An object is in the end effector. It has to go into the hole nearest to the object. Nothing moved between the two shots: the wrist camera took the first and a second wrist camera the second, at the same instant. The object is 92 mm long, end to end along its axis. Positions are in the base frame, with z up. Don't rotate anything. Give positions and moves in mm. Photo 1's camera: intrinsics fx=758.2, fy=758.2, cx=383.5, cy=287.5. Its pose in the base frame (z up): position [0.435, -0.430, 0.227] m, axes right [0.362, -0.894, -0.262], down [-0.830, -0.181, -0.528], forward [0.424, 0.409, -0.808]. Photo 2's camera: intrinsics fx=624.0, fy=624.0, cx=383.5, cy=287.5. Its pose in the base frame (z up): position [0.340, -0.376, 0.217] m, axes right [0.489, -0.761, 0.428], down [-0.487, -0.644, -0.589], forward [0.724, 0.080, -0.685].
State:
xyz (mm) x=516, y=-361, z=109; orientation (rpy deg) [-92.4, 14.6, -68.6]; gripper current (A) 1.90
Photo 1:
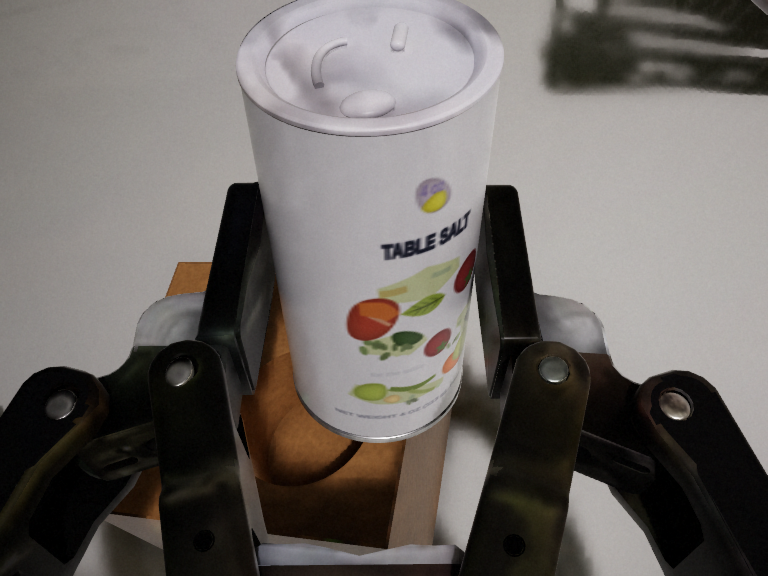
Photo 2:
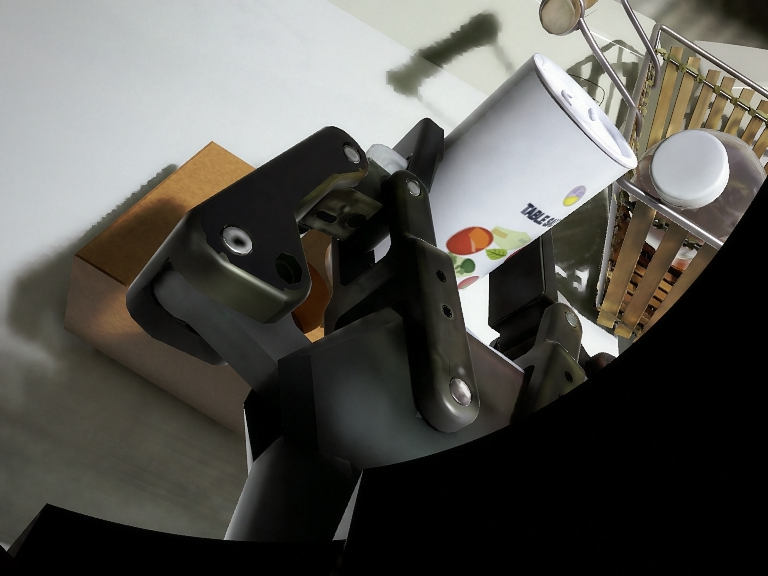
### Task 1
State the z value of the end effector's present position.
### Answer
109
